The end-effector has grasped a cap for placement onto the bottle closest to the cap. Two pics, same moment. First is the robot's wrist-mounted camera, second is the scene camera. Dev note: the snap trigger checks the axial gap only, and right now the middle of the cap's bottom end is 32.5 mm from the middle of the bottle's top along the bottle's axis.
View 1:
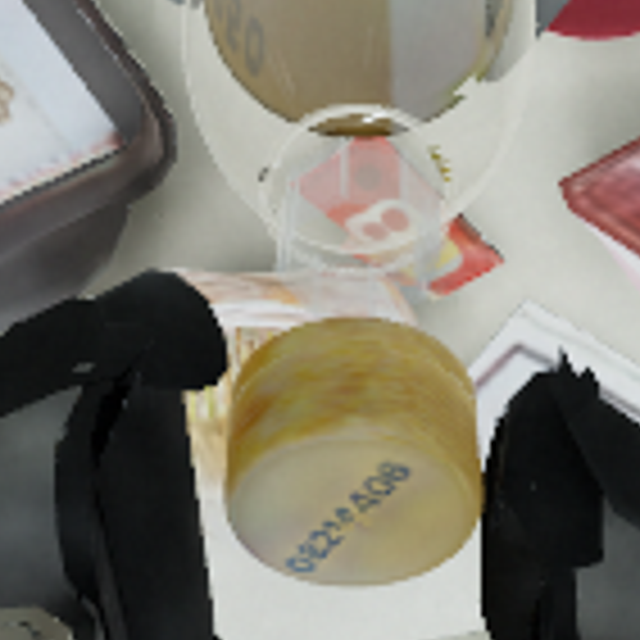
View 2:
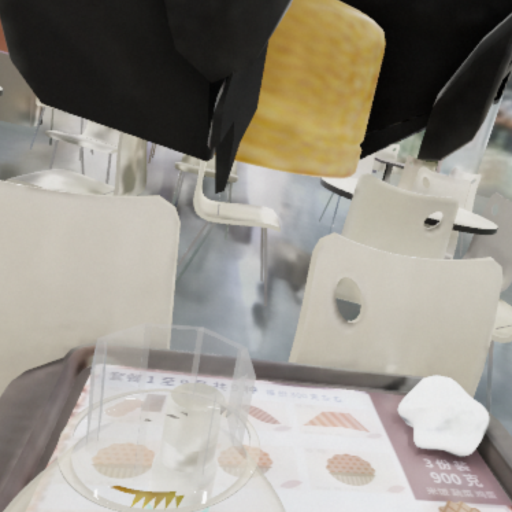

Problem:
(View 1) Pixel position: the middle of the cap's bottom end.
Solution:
(352, 406)

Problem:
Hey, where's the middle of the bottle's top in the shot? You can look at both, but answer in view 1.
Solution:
(358, 262)

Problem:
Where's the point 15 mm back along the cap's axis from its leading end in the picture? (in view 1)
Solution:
(353, 503)

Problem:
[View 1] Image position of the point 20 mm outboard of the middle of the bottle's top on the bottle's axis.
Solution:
(356, 361)

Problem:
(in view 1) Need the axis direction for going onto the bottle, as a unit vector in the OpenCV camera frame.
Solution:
[0.03, -0.76, 0.65]

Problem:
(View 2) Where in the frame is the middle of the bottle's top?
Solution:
(178, 357)

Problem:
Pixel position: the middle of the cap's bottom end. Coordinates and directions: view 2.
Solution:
(244, 144)

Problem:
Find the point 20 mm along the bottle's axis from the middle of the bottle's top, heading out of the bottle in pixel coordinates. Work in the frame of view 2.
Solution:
(197, 229)

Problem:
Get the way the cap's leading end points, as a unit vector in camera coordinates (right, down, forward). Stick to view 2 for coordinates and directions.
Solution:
[-0.26, 0.89, 0.37]

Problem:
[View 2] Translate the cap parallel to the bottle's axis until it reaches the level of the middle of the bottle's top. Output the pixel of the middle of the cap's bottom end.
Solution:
(206, 366)

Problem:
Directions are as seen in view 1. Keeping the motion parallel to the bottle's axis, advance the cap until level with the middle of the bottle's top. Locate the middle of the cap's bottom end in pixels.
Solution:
(356, 237)

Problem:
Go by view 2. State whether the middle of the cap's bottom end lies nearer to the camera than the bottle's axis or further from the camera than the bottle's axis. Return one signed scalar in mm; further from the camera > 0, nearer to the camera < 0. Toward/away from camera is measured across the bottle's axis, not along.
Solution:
-2

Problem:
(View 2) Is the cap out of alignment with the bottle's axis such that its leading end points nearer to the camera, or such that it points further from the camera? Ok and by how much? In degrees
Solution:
Further, 1 deg

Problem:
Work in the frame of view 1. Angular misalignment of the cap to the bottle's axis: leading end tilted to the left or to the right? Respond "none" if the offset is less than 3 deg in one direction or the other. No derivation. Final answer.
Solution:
none

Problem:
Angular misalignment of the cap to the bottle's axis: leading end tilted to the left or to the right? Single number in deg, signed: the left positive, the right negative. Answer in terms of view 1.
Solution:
1
